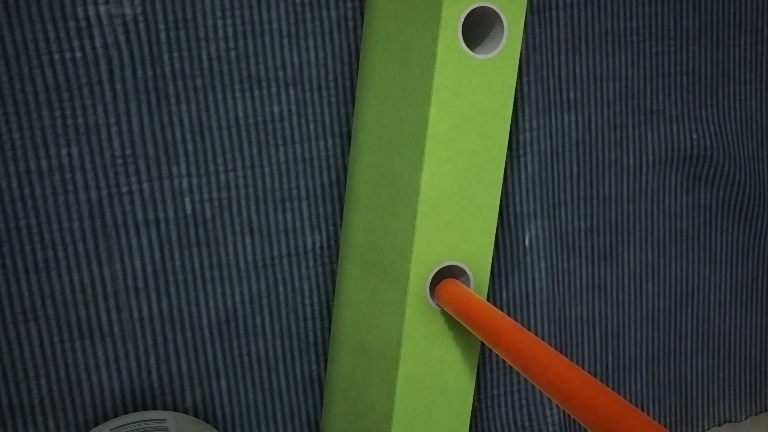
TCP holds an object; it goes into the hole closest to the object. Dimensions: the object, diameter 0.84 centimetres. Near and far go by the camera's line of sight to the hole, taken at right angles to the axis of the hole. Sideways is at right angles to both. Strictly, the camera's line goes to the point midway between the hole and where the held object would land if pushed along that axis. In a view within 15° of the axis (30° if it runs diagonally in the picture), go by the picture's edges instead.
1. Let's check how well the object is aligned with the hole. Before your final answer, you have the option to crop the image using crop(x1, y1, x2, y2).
crop(410, 240, 510, 340)
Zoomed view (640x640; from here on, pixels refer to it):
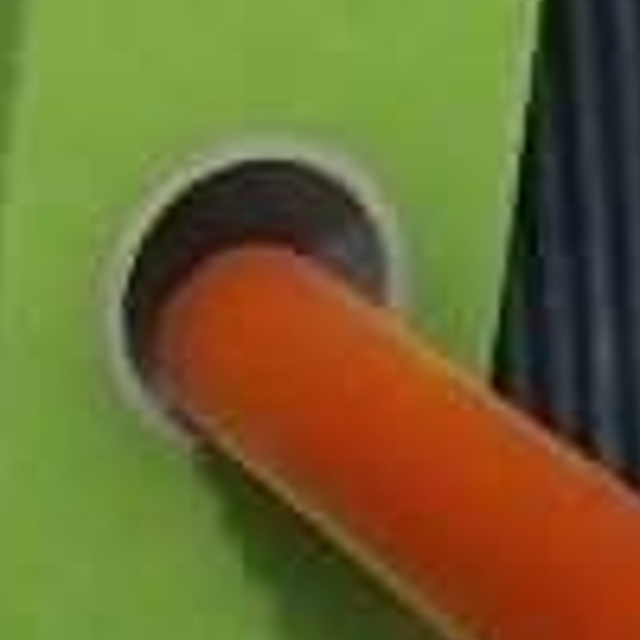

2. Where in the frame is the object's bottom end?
x=247, y=337

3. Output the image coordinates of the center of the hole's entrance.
x=256, y=299

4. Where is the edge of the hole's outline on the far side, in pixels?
x=363, y=365

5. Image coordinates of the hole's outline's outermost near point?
x=146, y=232

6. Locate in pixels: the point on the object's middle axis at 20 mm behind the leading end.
x=430, y=479

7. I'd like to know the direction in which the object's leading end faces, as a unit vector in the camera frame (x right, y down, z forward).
[-0.28, -0.19, 0.94]

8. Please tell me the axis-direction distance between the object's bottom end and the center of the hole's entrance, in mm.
1.1

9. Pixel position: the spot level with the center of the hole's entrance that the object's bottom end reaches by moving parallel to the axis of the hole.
x=236, y=330

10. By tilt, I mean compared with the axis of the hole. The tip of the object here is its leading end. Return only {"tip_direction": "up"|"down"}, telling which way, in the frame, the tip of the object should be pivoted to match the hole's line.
{"tip_direction": "down"}

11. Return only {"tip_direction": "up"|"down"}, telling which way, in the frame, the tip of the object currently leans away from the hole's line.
{"tip_direction": "up"}

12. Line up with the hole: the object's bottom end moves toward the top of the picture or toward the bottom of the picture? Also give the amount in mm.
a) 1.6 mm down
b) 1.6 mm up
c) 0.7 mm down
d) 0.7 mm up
b

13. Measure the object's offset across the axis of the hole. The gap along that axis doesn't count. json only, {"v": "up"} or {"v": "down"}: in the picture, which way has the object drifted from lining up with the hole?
{"v": "down"}

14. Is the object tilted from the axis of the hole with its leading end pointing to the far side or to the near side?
Far side

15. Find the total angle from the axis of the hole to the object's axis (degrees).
5
